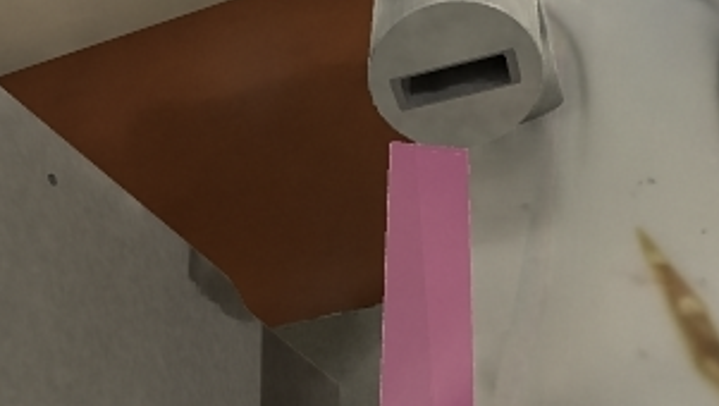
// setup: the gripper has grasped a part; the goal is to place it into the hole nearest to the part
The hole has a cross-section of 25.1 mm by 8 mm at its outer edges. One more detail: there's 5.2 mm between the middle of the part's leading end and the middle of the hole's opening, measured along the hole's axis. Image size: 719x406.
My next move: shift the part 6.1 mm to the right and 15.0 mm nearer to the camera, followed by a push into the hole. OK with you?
No. Tilt the part's tail end 5.4° nearer to the camera, pivoting on its leading end. Twist it 25.9° anticlockwise, as seen from its tail end. Then make that move, and push it straight in.
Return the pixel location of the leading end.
(429, 147)
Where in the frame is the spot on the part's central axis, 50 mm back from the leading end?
(427, 319)
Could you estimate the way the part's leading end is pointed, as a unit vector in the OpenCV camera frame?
[0.03, -0.86, 0.50]
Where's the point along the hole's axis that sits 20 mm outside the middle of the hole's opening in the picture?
(455, 137)
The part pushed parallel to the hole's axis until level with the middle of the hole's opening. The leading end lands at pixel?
(429, 133)
